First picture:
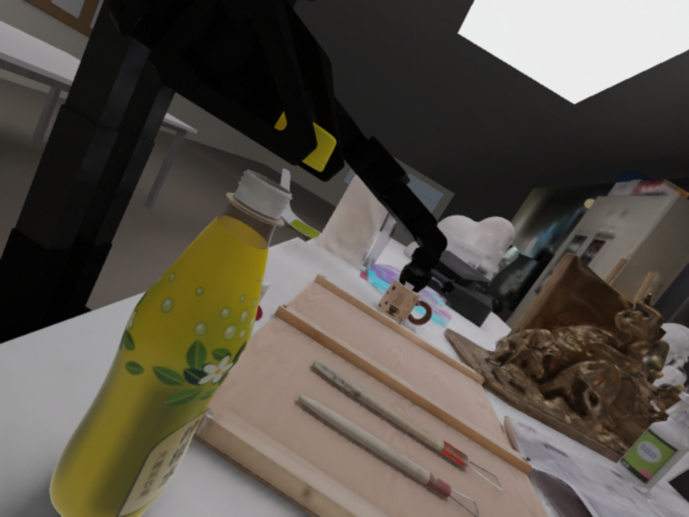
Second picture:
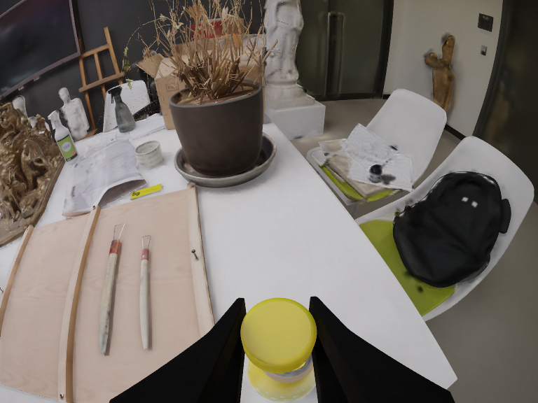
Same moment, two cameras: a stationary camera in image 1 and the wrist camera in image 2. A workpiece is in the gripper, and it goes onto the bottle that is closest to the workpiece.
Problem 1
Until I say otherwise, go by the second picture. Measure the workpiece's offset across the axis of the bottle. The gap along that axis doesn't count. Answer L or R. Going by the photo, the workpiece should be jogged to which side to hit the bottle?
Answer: R

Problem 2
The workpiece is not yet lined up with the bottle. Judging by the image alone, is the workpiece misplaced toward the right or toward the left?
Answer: Toward the left

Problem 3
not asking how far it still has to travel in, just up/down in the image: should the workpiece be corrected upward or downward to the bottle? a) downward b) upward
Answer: a

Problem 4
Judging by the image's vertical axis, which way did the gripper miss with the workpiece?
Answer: Up
